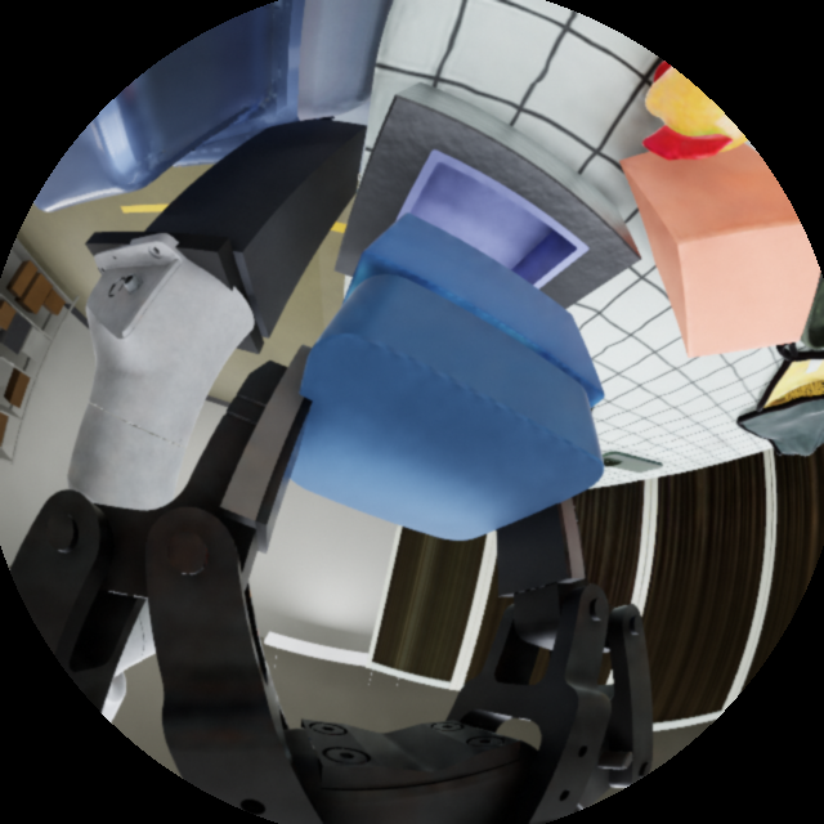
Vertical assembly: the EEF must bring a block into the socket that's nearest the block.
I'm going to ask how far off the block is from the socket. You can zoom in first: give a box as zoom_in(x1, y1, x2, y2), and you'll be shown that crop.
zoom_in(200, 30, 710, 540)
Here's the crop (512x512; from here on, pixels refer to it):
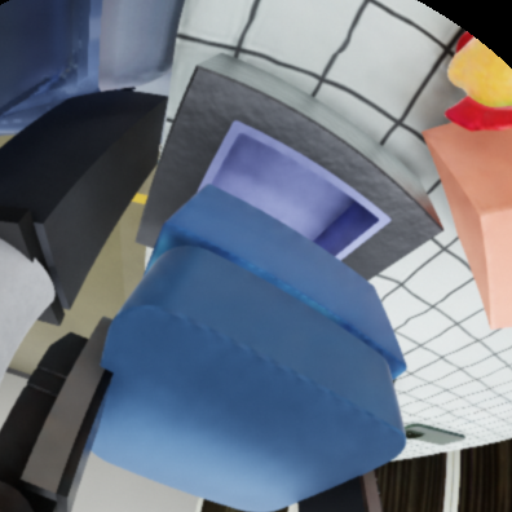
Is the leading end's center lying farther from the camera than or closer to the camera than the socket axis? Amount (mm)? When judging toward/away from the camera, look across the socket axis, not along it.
0.2 mm closer
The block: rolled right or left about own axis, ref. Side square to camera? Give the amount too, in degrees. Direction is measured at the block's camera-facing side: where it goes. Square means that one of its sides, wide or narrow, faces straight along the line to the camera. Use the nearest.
22 degrees right
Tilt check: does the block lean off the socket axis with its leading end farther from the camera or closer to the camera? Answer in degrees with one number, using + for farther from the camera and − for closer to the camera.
+21
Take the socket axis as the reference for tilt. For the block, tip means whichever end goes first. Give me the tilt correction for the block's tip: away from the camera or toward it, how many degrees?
Toward the camera, 21°
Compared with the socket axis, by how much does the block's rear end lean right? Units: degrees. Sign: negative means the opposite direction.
+1
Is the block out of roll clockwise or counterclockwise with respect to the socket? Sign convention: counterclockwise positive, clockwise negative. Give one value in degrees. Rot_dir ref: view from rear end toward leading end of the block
+1
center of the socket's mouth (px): [274, 225]
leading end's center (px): [249, 303]
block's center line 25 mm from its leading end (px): [241, 351]
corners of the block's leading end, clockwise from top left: [207, 182], [375, 287], [274, 386], [144, 324]
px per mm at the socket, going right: 2.3
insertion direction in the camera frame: [0.20, -0.92, 0.34]
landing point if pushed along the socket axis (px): [263, 223]
